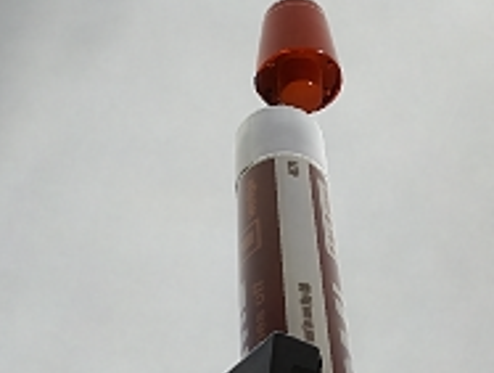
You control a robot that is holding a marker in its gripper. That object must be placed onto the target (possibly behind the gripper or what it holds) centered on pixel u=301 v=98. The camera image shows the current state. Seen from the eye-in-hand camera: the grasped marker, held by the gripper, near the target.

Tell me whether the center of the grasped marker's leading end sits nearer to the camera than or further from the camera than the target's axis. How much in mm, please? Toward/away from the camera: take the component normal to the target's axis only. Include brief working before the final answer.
Leading end at (278, 142), target at (301, 98)
Gap along the axis ≈ 12.9 mm
Pushed straight on, it lands at (276, 101)
Its miss has a component of 1.6 px further from the camera
Scale that way ≈ 3.74 px/mm
Offset = 1.6 / 3.74 = 0.4 mm
Answer: Further, 0.4 mm
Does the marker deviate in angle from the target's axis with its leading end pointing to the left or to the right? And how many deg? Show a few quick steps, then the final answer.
Leading end at (278, 142)
50 mm back along its center line: (292, 317)
If it were straight, that would be at (290, 340)
The difference has a component of 3.9 px to the right
At about 6.12 px/mm, that's 3.9 / 6.12 = 0.6 mm
Its back end leans asin(0.6 / 50) = 1° that way, so its leading end points to the left
Answer: Left, 1 deg
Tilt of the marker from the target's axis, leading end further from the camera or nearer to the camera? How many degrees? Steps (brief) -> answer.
Leading end at (278, 142)
50 mm back along its center line: (292, 317)
If it were straight, that would be at (290, 340)
The difference has a component of 21.1 px nearer to the camera
At about 3.81 px/mm, that's 21.1 / 3.81 = 5.5 mm
Its back end leans asin(5.5 / 50) = 6° that way, so its leading end points further from the camera
Answer: Further, 6 deg
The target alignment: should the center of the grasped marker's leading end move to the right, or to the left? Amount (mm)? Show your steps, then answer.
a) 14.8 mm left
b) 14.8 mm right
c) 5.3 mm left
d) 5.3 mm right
Leading end at (278, 142), target at (301, 98)
Gap along the axis ≈ 12.9 mm
Pushed straight on, it lands at (276, 101)
Its miss has a component of 25.4 px to the left
Scale that way ≈ 4.78 px/mm
Offset = 25.4 / 4.78 = 5.3 mm
Answer: d
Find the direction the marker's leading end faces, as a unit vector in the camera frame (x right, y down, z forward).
[-0.09, -0.65, 0.75]
